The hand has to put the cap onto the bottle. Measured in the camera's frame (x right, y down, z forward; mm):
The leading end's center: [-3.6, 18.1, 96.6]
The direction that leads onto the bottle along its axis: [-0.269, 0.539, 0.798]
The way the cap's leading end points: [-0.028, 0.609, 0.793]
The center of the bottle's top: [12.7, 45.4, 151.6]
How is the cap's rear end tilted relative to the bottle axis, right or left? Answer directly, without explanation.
Left
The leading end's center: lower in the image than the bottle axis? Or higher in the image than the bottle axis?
Lower
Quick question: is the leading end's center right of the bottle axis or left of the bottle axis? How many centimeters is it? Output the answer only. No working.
3.2 cm left
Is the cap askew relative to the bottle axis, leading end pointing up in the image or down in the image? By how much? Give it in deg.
4 degrees down
